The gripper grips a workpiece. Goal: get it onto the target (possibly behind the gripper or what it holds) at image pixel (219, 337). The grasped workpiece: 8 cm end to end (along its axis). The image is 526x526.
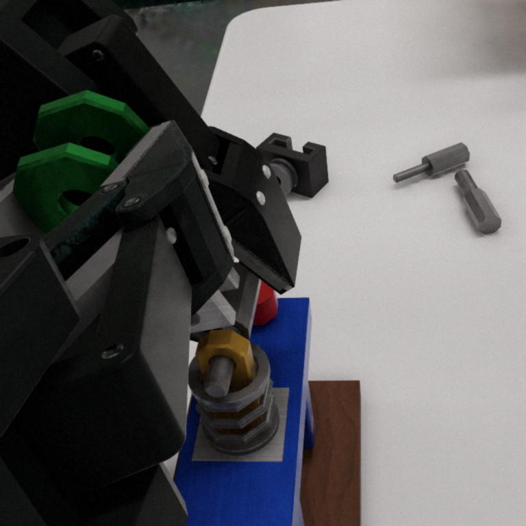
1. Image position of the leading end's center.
(201, 307)

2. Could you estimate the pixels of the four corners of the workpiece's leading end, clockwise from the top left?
(170, 290), (241, 275), (235, 326), (161, 340)

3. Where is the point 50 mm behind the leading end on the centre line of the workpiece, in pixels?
(118, 207)

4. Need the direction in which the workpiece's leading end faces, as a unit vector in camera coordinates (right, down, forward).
[0.39, 0.59, 0.70]

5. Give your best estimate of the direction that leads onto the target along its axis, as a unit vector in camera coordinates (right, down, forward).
[0.13, 0.75, 0.65]

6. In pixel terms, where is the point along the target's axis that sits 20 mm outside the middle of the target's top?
(208, 294)

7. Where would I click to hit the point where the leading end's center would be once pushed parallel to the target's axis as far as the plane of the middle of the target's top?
(210, 340)

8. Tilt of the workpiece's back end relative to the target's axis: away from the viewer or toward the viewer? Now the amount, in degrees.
toward, 5°

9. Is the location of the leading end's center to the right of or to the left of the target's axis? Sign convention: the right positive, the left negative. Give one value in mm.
-3.2

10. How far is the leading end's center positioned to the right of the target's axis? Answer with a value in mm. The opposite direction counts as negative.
-3.2

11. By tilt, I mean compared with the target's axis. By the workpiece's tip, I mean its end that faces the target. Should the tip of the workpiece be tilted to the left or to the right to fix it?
The tip should be tilted to the left.

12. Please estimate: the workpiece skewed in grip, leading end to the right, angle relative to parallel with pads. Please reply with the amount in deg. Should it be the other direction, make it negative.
+1

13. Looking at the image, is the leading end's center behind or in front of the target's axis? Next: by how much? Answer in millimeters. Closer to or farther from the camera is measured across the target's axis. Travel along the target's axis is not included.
in front, 0.6 mm

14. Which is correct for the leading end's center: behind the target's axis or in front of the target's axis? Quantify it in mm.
in front, 0.6 mm
